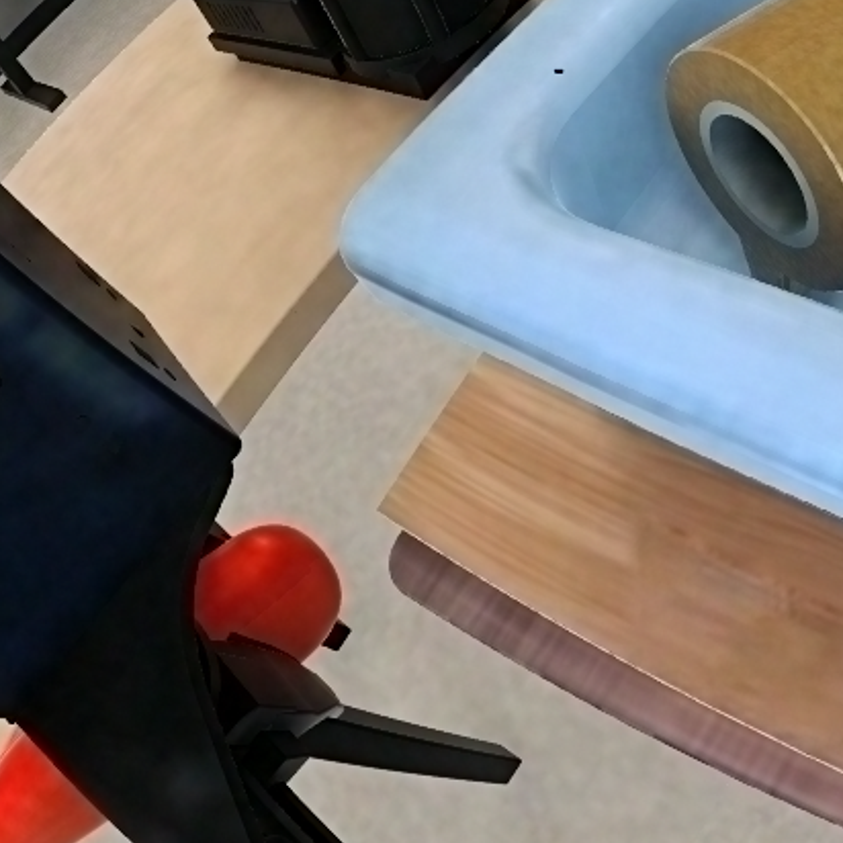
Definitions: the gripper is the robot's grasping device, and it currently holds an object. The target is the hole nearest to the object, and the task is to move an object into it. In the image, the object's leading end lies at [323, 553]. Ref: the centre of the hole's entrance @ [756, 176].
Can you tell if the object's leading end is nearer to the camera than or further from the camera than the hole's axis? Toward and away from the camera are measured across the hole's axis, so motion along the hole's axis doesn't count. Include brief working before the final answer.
Leading end at [323, 553], hole at [756, 176]
Gap along the axis ≈ 112.9 mm
Pushed straight in, it lands at [756, 211]
Its miss has a component of 21.5 px further from the camera
Scale that way ≈ 1.97 px/mm
Offset = 21.5 / 1.97 = 10.9 mm
Answer: Further
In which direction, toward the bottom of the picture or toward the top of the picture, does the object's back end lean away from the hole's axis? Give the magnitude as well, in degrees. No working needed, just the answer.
1° up
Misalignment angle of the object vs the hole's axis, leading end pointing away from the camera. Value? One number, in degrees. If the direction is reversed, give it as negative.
25
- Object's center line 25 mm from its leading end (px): [227, 632]
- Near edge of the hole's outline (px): [782, 155]
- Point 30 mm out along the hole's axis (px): [639, 262]
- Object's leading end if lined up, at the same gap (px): [292, 539]
